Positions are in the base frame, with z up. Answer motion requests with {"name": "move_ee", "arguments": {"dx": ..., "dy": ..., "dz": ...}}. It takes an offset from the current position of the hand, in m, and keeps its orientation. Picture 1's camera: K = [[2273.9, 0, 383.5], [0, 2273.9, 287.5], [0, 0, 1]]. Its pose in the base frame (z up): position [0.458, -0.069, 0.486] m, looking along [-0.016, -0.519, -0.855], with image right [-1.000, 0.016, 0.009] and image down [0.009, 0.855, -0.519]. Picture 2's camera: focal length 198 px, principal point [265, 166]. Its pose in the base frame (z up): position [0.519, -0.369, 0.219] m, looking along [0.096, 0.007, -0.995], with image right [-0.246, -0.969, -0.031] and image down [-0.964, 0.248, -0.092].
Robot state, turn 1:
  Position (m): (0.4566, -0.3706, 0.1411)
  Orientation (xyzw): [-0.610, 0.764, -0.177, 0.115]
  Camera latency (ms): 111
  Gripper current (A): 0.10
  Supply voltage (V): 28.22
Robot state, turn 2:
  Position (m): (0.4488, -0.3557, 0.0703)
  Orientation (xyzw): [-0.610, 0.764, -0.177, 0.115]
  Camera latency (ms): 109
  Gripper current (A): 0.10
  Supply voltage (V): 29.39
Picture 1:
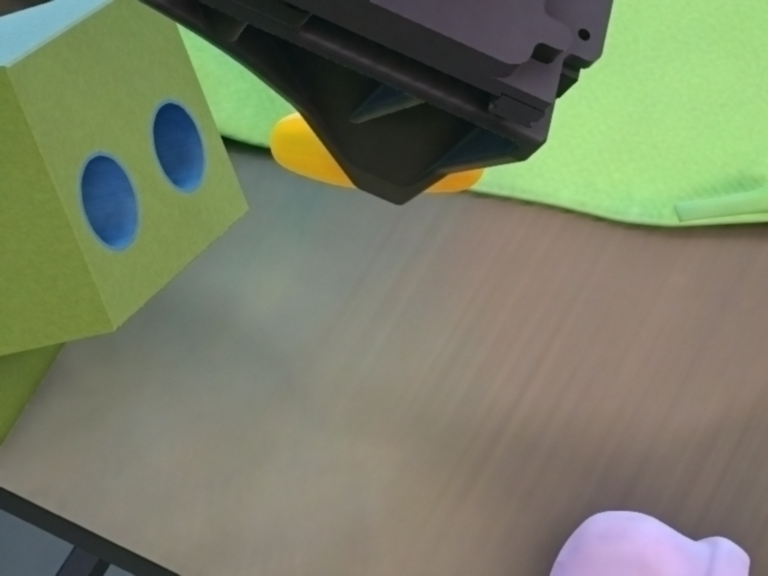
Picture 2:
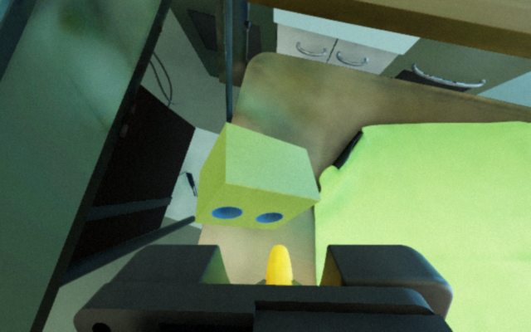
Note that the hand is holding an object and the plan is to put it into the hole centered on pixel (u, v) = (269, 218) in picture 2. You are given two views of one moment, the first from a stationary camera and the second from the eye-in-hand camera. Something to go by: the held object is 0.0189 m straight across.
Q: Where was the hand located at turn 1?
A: (0.4566, -0.3706, 0.1411)
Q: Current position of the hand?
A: (0.4488, -0.3557, 0.0703)
